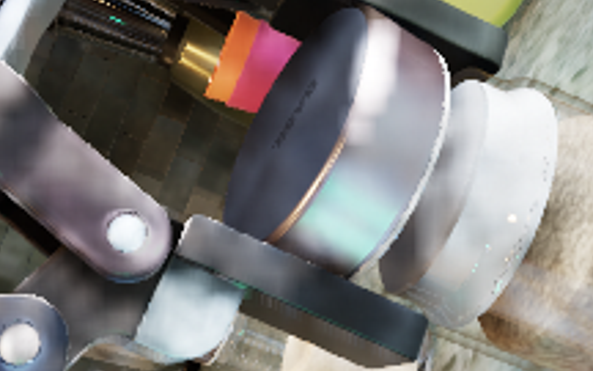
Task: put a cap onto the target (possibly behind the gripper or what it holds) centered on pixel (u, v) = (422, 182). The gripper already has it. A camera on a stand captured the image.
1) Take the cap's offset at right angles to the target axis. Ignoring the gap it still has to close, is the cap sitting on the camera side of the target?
No
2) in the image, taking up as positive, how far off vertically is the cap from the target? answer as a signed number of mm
-1.6 mm
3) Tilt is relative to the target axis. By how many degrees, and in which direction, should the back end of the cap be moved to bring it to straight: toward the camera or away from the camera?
11°, away from the camera
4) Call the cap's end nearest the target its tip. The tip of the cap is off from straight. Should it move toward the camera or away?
toward
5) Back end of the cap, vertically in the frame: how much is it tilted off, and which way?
5°, up
